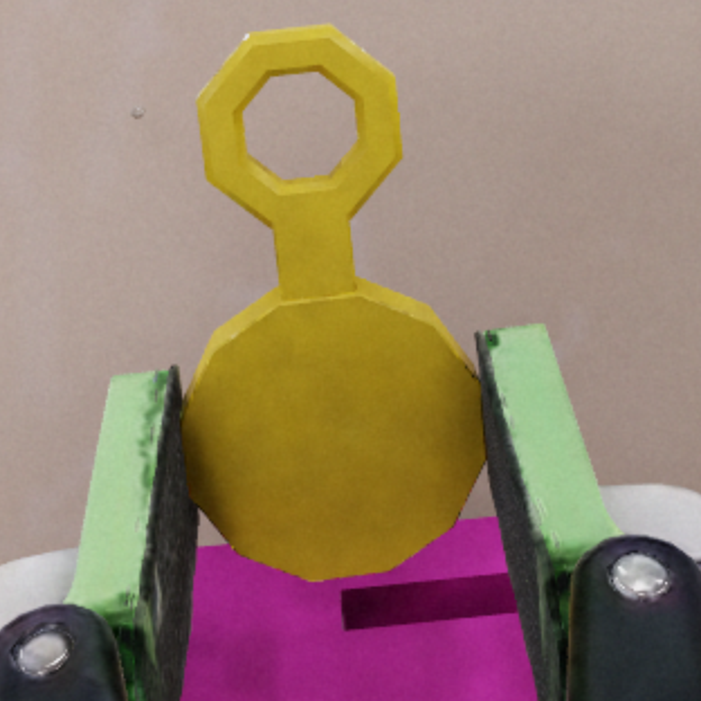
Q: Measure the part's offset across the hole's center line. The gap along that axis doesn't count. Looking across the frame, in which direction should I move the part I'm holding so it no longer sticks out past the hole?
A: To the right.
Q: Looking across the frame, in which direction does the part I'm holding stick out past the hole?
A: To the left.
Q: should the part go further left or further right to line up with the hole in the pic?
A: further right
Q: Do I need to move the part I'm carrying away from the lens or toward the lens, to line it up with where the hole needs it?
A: I need to move it away from the lens.
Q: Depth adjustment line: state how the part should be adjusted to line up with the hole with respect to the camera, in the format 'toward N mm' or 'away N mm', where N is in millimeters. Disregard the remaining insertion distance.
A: away 1.4 mm
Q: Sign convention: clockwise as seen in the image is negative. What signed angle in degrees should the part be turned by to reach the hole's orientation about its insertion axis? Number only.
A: -2
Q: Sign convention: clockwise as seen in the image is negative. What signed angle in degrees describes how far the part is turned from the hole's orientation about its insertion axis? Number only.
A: 2
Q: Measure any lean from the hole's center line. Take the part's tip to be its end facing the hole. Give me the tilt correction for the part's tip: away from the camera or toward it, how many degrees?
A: Away from the camera, 10°
